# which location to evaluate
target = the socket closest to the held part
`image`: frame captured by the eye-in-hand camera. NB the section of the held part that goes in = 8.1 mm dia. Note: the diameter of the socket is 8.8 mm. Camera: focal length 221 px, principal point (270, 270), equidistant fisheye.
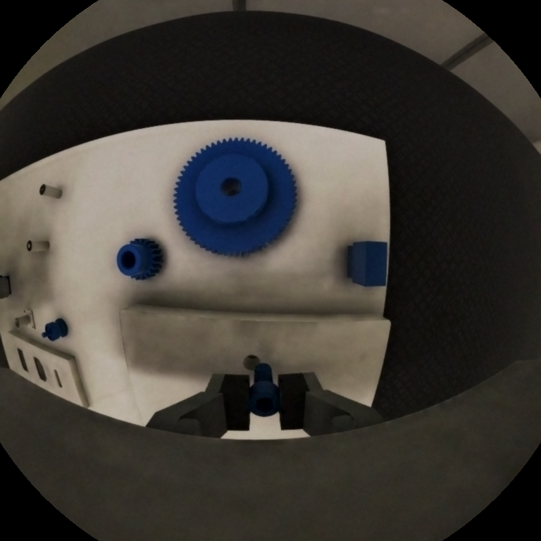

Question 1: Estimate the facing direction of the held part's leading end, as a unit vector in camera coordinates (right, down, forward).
[-0.05, -0.06, 1.00]
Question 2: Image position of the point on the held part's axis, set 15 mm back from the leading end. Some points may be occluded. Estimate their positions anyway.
(263, 386)
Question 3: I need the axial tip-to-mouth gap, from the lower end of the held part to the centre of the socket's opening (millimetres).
8.2
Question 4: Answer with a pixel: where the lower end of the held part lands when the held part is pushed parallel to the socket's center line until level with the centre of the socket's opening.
(262, 362)
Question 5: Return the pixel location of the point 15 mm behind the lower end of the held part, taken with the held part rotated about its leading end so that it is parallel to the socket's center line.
(263, 387)
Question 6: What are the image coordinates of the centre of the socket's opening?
(251, 362)
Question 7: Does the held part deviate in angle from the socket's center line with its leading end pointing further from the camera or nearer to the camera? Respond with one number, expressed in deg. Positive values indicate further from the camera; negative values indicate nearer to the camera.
1
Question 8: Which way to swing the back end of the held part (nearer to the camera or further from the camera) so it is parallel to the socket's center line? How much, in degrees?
1 degree further
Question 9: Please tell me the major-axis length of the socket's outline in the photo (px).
17
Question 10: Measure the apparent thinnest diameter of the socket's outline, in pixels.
15
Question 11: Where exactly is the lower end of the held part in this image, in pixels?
(262, 369)
